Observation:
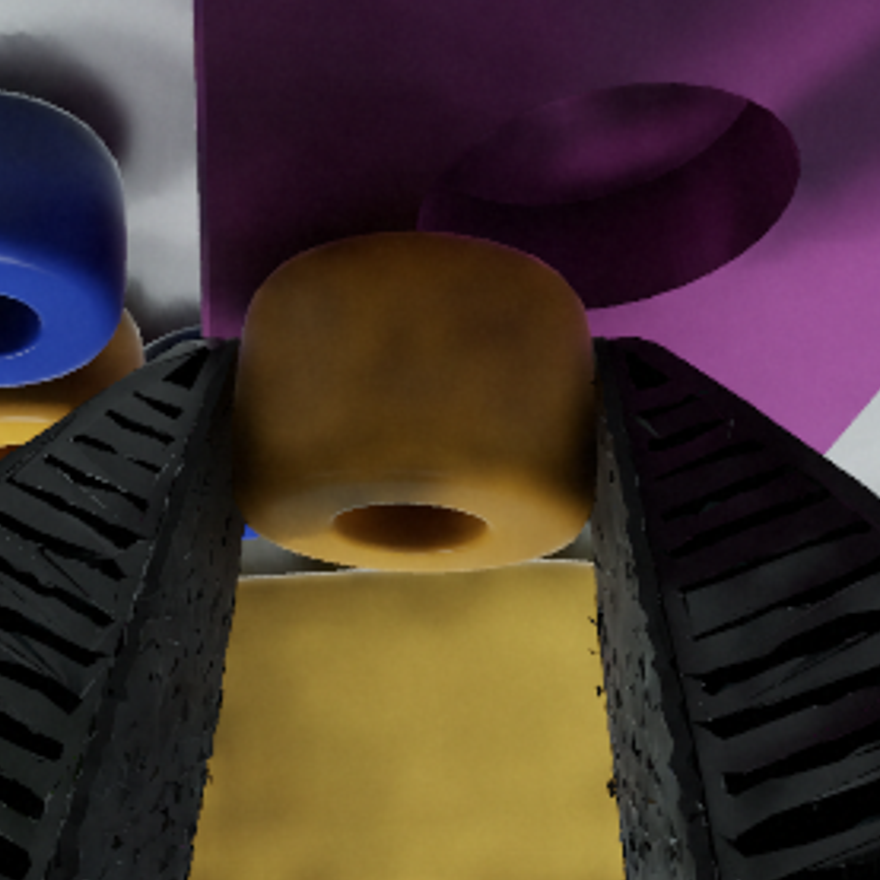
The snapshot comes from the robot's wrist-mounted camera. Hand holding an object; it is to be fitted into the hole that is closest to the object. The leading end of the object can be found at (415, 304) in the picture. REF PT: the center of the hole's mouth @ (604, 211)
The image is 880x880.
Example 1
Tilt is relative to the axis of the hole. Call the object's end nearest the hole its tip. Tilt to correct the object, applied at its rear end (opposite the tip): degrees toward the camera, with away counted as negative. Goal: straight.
4°

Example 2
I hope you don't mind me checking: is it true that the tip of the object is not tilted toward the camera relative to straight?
No

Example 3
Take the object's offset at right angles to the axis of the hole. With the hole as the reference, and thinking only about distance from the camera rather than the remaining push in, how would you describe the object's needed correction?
Closer to the camera

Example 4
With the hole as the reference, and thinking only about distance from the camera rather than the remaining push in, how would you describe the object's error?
Further from the camera than the target

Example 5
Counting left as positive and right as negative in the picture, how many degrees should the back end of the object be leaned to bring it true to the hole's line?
-8°

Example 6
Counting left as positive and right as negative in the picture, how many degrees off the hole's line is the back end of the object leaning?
8°
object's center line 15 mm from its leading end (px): (411, 478)
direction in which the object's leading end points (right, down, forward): [0.07, -0.91, 0.41]
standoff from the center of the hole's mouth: 2.4 mm
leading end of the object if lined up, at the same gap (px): (610, 236)
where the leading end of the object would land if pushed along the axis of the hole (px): (412, 279)
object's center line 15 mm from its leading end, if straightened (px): (437, 471)
